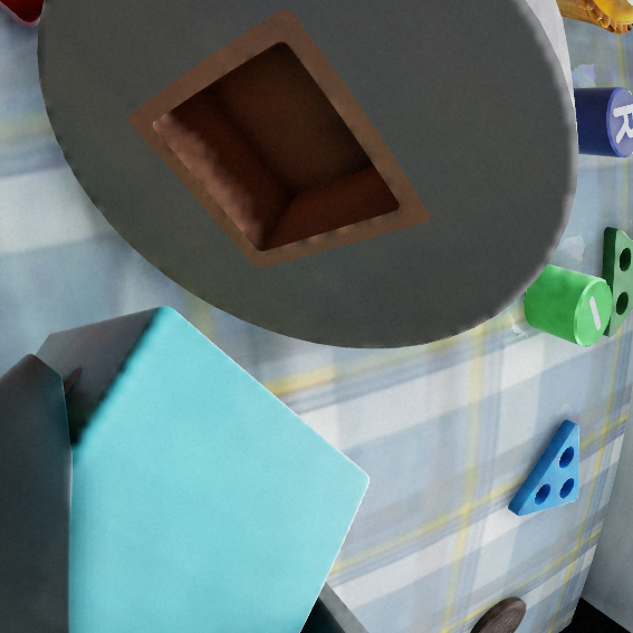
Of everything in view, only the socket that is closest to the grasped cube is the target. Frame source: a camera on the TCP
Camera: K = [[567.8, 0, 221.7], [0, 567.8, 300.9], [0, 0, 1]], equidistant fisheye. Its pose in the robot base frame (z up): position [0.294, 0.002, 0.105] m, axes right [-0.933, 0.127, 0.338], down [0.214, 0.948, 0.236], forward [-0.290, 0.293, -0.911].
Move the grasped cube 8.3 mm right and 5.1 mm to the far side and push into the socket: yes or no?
No. That move goes the wrong way. Tilt the grasped cube's tail end 7° to the near side, pivoting on its leading end. Turn it 3° clockwise, as seen from its tail end. Shift the grasped cube 8.3 mm left and 5.1 mm to the far side. Then guide it straight in.
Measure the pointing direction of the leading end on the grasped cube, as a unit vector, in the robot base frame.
[-0.72, -0.55, -0.43]
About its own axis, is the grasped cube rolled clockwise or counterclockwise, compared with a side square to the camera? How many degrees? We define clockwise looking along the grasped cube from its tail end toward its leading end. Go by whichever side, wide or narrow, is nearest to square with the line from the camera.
29° clockwise
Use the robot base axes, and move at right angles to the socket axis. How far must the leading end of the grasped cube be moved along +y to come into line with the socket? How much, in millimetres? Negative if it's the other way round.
-1.7
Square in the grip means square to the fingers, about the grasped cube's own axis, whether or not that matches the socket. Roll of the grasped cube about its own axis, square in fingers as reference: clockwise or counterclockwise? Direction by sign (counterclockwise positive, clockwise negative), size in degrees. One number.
2
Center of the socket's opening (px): (270, 161)
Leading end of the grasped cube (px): (198, 399)
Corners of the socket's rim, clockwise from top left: (149, 124), (283, 38), (402, 208), (259, 252)
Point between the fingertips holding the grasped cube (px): (122, 476)
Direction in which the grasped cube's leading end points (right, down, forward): [0.46, -0.77, 0.44]
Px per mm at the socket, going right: 6.1
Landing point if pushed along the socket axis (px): (326, 168)
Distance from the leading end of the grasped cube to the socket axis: 9.7 mm
